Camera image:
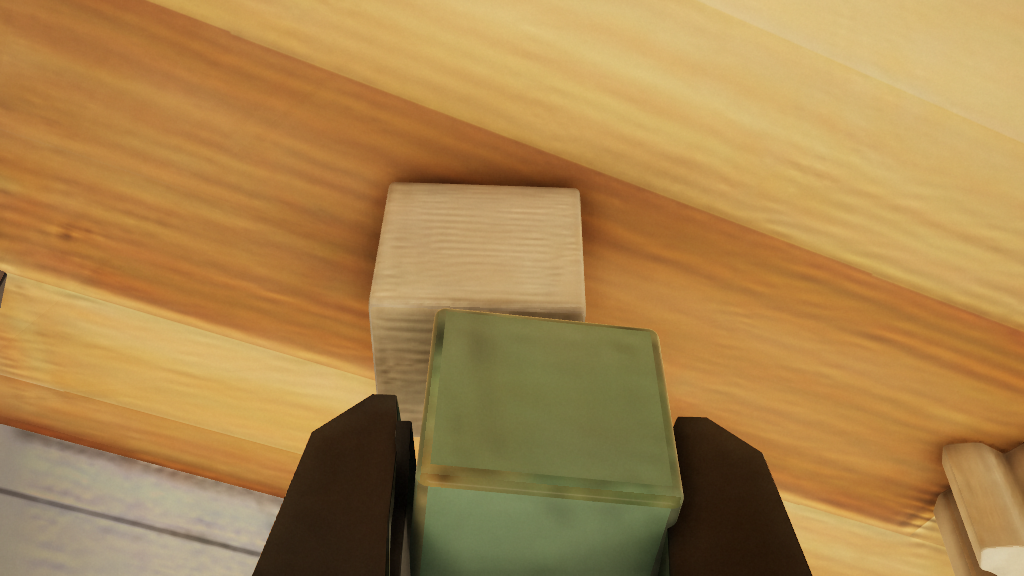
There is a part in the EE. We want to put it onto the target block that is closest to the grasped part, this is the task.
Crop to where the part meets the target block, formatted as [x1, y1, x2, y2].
[330, 36, 870, 576]
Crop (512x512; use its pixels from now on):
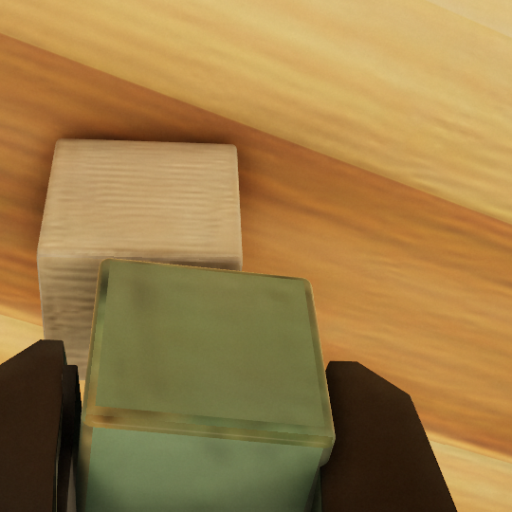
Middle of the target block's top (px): (138, 326)
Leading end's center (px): (193, 343)
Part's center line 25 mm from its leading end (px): (192, 484)
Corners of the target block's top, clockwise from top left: (34, 255), (244, 261), (230, 388), (46, 383)
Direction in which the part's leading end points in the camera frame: [0.02, -0.61, 0.80]
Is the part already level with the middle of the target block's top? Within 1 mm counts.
No
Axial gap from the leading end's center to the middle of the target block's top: 0.9 cm
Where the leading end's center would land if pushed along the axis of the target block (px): (193, 299)
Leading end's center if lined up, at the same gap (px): (136, 370)
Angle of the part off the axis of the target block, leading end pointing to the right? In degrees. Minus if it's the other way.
0
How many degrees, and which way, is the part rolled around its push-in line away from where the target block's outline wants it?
5° clockwise.
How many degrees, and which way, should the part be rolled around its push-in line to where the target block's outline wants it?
5° counterclockwise.
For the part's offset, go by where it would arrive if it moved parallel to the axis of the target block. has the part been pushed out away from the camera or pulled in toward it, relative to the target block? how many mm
pulled in toward the camera, 6 mm
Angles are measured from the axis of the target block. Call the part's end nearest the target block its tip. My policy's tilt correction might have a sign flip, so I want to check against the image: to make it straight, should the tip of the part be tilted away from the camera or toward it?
The tip should be tilted toward the camera.
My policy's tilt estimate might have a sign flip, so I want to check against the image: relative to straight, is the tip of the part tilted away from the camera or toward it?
The tip is tilted away from the camera.
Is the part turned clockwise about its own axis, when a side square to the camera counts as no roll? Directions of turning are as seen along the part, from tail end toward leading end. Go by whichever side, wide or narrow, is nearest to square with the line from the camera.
Yes
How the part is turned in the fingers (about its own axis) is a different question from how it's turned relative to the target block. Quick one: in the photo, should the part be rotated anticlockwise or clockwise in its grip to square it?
It should be rotated anticlockwise in its grip.
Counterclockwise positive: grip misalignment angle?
-5°
